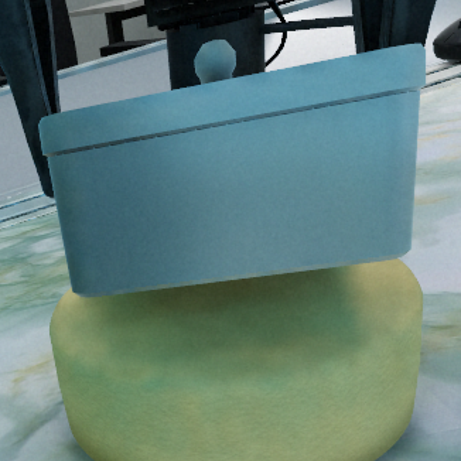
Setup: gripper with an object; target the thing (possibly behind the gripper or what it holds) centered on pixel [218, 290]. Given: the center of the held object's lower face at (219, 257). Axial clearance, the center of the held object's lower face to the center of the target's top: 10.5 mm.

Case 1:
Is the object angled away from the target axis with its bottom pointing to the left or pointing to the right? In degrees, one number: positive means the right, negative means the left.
0
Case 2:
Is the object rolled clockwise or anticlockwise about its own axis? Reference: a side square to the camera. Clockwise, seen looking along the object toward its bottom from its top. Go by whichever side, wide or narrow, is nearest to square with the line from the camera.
Anticlockwise
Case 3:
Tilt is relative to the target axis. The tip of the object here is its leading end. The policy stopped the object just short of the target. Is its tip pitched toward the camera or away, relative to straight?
Its tip is pitched toward the camera.
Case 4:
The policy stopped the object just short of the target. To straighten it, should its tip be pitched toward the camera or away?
Its tip should be pitched away from the camera.
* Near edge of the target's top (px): (225, 382)
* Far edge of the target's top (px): (214, 230)
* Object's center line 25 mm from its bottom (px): (212, 165)
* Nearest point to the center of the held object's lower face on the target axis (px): (216, 256)
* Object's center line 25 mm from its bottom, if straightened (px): (213, 168)
